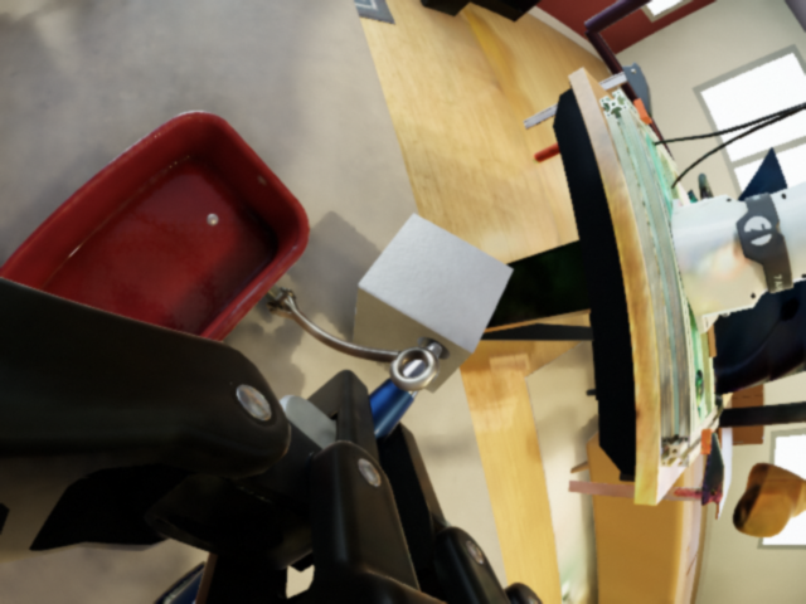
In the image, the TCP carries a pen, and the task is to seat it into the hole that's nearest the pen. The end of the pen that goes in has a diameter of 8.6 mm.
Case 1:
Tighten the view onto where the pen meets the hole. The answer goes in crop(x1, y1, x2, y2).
crop(300, 260, 480, 440)
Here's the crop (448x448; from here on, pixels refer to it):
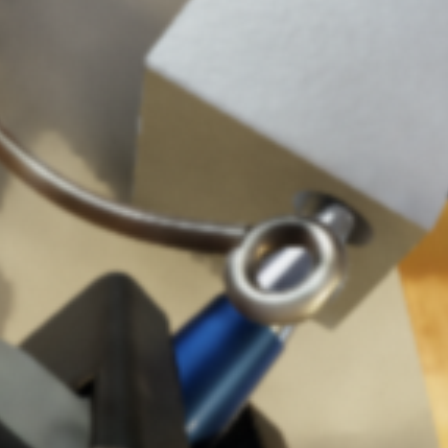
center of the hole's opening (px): (333, 219)
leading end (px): (343, 213)
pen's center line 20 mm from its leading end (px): (219, 359)
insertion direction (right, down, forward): [0.49, -0.73, 0.47]
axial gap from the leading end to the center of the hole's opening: 2 mm
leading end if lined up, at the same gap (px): (323, 236)
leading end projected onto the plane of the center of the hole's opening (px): (354, 195)
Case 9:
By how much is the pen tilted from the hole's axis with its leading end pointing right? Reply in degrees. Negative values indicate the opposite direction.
9.6
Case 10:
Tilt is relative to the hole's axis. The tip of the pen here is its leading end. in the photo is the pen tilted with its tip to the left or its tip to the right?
right
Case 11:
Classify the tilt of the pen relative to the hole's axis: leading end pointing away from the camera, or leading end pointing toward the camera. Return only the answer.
toward
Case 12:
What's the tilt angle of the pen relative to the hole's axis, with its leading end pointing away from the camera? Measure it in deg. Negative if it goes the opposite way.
-3.3
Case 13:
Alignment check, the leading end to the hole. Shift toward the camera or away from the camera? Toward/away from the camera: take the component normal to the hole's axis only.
away
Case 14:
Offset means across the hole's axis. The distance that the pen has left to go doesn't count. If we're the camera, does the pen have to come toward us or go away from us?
away from us
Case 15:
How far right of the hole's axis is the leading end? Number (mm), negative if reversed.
1
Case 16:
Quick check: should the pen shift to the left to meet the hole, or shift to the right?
It should shift to the left.
